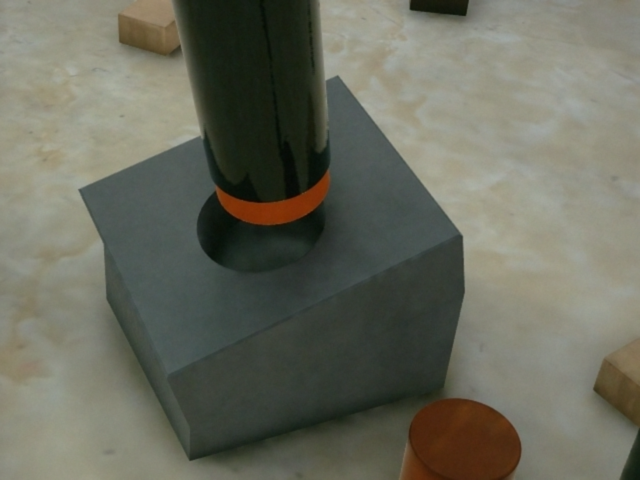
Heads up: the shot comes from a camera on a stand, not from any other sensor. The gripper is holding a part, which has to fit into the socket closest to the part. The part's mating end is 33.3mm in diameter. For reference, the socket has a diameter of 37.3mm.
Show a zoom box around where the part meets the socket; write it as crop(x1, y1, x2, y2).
crop(150, 30, 480, 360)
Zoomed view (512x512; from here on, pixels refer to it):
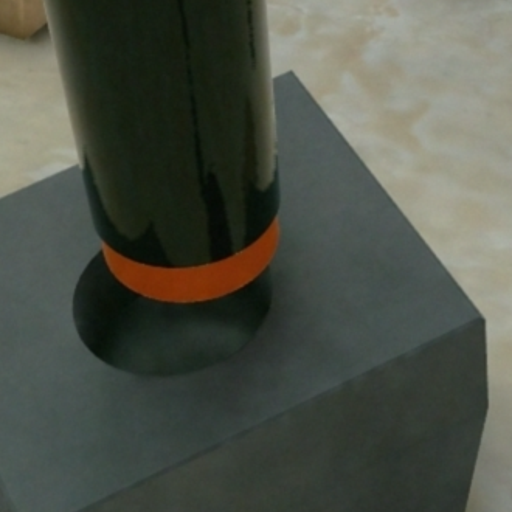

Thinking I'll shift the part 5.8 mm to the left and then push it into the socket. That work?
No. Swing the part's tail end 4.2° to the left and 4.1° nearer to the camera, pivoting on its leading end. Then make that move, and guide it straight in.
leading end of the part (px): [191, 242]
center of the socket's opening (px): [172, 294]
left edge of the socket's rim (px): [73, 319]
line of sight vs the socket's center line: 40.5°
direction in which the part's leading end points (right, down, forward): [0.07, 0.68, 0.73]
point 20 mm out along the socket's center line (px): [152, 221]
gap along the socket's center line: 12.1 mm
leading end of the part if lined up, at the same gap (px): [160, 251]
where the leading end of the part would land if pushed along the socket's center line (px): [202, 285]
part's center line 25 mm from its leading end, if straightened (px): [167, 143]
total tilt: 5.9°
